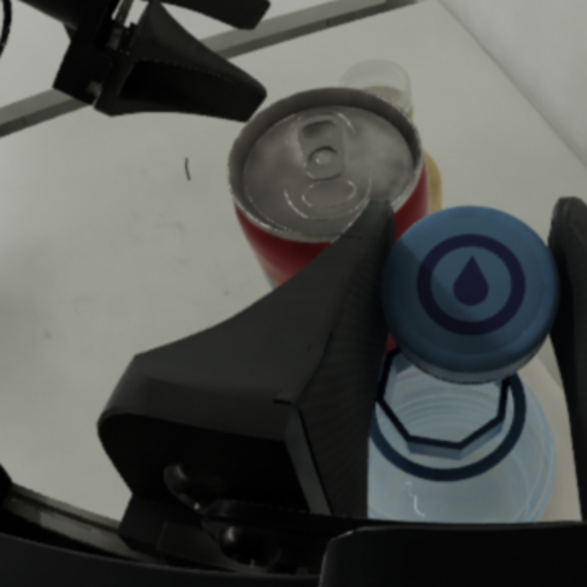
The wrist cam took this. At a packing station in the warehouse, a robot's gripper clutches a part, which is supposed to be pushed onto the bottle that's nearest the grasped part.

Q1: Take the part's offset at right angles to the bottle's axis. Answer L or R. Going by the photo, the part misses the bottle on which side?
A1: R
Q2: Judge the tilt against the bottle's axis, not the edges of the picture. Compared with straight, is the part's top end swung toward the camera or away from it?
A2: The top end is swung toward the camera.
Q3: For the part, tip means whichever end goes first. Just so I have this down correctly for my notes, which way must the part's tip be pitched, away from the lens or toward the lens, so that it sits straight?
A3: Toward
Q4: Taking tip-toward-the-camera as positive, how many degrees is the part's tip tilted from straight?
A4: -11 degrees
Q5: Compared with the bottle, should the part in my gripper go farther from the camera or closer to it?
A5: It should go closer to the camera.
